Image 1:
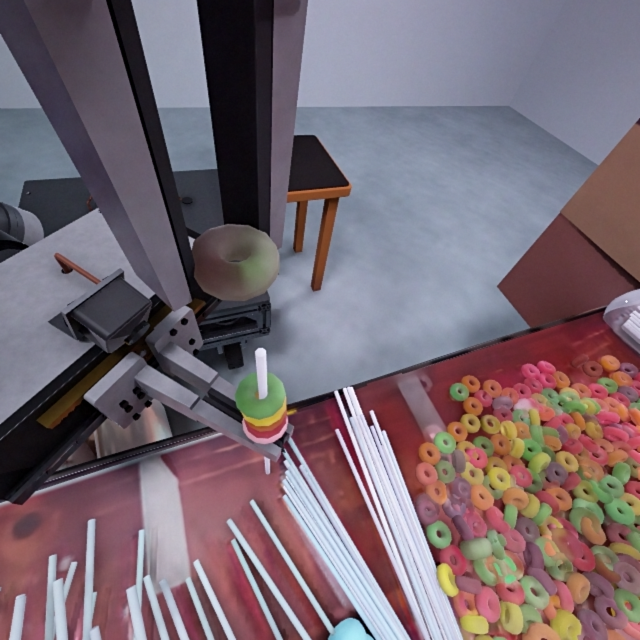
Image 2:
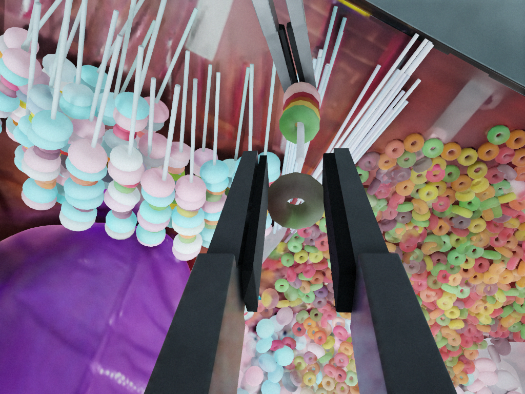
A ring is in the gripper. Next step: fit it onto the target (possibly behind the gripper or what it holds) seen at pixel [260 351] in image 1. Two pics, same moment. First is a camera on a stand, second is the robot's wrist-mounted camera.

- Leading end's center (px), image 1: (237, 274)
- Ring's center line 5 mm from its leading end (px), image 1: (235, 257)
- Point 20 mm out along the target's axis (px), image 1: (259, 309)
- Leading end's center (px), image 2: (295, 193)
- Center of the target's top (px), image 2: (300, 161)
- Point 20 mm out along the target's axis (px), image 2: (300, 190)
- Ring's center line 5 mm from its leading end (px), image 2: (296, 203)
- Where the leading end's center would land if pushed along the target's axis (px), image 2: (296, 149)
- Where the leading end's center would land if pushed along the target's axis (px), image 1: (244, 344)

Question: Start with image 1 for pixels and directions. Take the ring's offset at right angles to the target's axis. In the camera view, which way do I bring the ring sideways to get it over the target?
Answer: To the right

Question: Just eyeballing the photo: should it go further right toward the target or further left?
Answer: It should go further right.

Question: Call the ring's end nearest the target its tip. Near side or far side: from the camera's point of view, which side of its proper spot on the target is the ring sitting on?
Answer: Far side

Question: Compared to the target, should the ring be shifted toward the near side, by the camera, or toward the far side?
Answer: Toward the near side, 3.0 mm.

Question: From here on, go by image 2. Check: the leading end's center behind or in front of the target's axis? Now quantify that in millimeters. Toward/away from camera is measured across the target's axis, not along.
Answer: 5.1 mm in front

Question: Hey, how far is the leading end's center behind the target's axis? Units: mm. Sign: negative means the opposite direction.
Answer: -5.1

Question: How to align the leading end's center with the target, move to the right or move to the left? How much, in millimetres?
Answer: 1.6 mm right
